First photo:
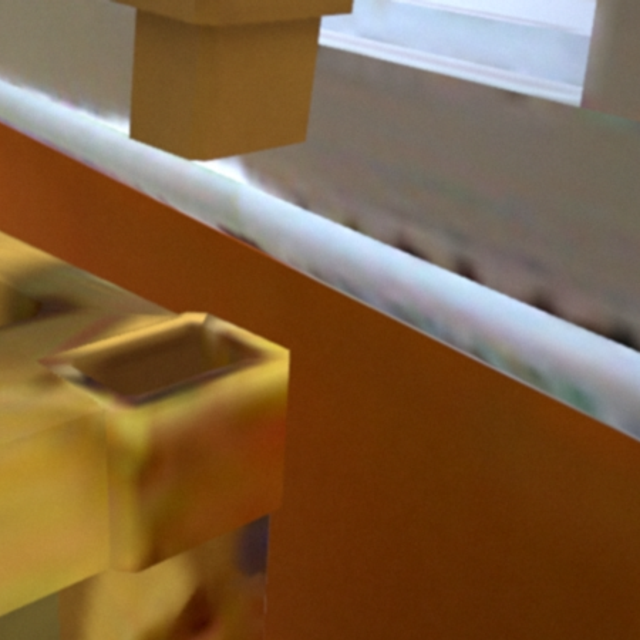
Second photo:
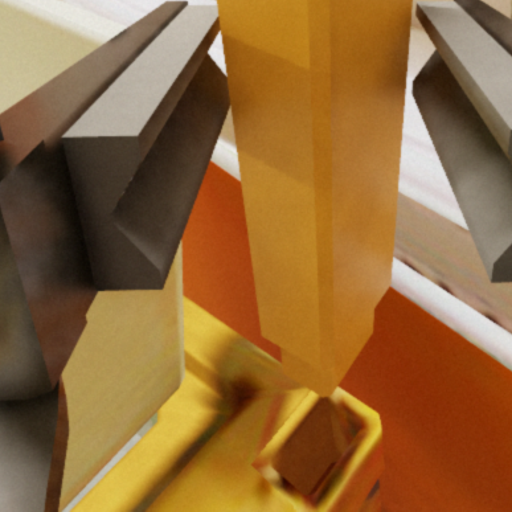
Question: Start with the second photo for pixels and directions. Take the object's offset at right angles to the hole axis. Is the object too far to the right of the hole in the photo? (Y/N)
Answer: Y

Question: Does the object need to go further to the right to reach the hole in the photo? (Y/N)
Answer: N

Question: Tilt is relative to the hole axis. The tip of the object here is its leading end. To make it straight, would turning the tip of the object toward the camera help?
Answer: Yes

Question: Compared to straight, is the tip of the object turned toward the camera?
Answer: No

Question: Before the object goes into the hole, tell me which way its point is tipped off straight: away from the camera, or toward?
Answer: Away

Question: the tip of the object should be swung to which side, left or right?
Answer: right

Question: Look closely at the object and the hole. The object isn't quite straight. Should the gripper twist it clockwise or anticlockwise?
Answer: clockwise

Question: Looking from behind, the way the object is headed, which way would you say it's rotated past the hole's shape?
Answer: Counterclockwise.

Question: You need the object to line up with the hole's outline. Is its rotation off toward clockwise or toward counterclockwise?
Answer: It's off toward counterclockwise.

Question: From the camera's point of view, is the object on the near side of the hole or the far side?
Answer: The far side.
